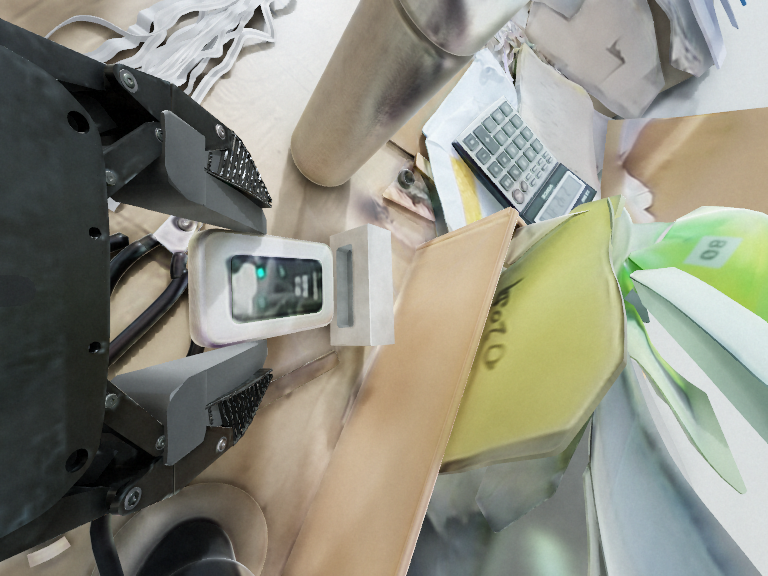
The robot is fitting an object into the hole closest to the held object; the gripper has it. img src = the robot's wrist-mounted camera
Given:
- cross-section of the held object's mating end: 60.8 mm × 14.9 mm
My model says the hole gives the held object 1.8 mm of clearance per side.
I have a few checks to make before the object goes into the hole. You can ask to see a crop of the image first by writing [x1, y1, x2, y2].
[130, 160, 400, 430]
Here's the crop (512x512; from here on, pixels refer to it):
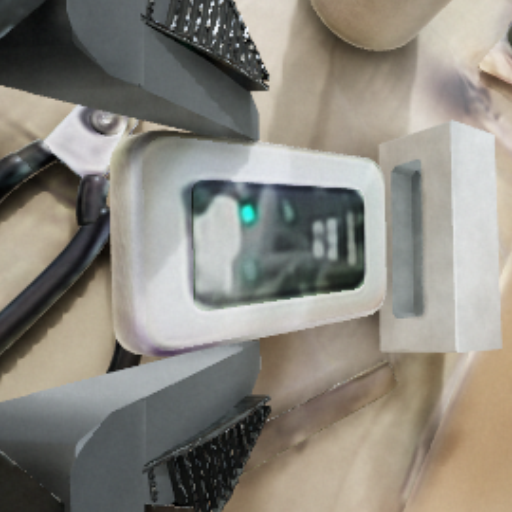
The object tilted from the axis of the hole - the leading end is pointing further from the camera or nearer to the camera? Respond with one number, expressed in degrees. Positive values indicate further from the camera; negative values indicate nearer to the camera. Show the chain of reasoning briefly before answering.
If it were straight, the object would be seen about 51° from end-on
It's seen about 42° from end-on
Its rear end leans 51 - 42 = 9° nearer to the camera, so its leading end points further from the camera
So: 9
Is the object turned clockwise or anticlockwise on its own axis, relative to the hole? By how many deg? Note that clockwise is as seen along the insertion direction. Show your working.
Across its leading end, its midline runs from (373, 173) to (375, 298)
Matched to the hole, that would run from (368, 174) to (380, 298)
So it's rolled about 6° clockwise
So: clockwise, 6 degrees
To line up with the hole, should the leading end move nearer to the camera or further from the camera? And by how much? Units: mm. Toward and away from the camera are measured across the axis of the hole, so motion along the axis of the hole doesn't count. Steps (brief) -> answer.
Leading end at (374, 236), hole at (406, 238)
Gap along the axis ≈ 10.5 mm
Pushed straight in, it lands at (394, 238)
Its miss has a component of 12.5 px further from the camera
Scale that way ≈ 1.62 px/mm
Offset = 12.5 / 1.62 = 7.7 mm
So: nearer, 7.7 mm
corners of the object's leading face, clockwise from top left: (360, 174), (386, 172), (388, 299), (362, 297)
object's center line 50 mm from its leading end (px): (271, 239)
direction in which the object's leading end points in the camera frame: [0.53, -0.03, 0.85]
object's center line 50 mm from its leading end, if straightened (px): (258, 223)
